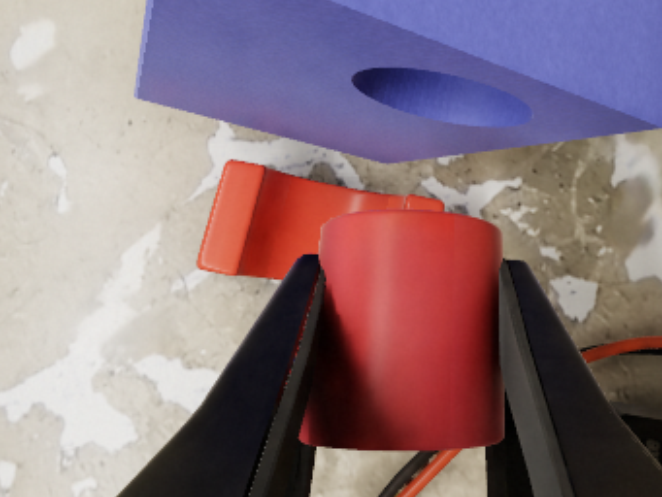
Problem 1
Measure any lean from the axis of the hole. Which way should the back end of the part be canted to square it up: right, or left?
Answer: It should be canted left.
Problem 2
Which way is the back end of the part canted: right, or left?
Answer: It's canted right.
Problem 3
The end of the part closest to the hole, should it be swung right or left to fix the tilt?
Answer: It should be swung right.
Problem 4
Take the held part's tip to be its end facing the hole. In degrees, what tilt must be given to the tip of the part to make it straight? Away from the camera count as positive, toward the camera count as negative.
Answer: -10°
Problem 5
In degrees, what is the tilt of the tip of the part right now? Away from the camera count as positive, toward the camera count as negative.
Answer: +10°
